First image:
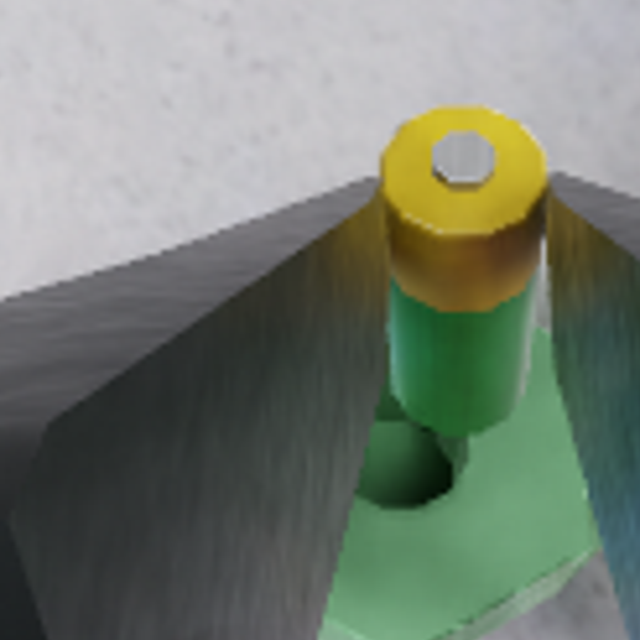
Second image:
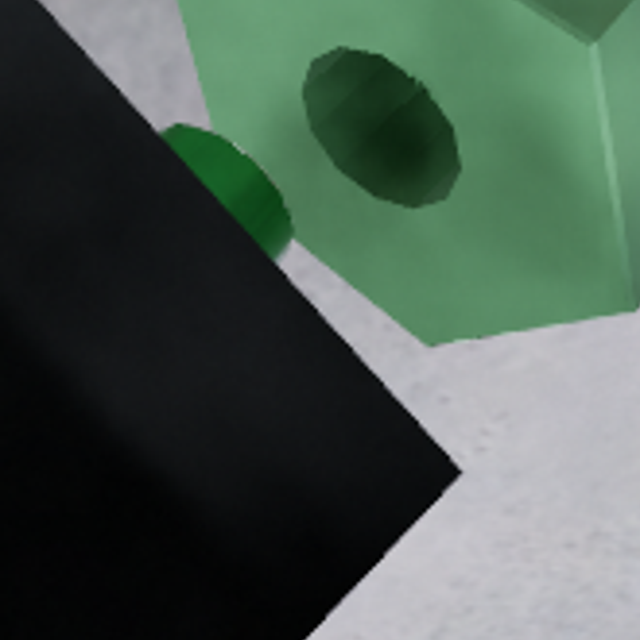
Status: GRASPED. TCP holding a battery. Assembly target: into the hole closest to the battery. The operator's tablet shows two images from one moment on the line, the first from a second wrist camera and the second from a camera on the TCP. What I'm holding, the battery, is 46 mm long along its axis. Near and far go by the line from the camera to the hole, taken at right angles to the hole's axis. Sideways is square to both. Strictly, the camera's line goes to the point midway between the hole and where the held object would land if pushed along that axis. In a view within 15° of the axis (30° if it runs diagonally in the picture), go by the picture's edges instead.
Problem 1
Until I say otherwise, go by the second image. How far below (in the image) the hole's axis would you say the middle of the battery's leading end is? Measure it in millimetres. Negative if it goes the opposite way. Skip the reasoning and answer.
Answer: -6.2
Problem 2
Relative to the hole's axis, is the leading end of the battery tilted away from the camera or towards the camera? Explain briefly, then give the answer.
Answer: If it were straight, the battery would be seen about 57° from end-on
It's seen about 63° from end-on
Its tail end leans 63 - 57 = 6° away from the camera, so its leading end points towards the camera
=> Towards
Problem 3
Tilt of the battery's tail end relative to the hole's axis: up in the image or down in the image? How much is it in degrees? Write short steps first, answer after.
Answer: Leading end at [228, 183]
10 mm back along its center line: [164, 256]
If it were straight, that would be at [160, 245]
The difference has a component of 10.6 px down in the image
At about 11.06 px/mm, that's 10.6 / 11.06 = 1.0 mm
Its tail end leans asin(1.0 / 10) = 6° that way, so its leading end points up in the image
=> 6° down
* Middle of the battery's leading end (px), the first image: [459, 379]
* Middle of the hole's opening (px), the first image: [398, 441]
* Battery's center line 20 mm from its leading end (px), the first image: [460, 297]
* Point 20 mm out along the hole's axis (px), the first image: [412, 384]
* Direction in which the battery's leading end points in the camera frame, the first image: [-0.05, 0.45, 0.89]
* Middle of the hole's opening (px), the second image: [377, 128]
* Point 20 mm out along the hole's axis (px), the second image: [262, 242]
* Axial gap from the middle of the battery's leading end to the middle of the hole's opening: 18.4 mm
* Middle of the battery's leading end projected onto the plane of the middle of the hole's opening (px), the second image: [336, 85]
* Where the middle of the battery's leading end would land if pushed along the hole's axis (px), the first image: [442, 431]
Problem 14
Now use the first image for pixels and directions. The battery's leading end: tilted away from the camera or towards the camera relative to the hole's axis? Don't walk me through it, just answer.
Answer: Towards
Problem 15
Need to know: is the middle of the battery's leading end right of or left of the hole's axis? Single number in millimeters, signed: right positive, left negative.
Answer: +5.3
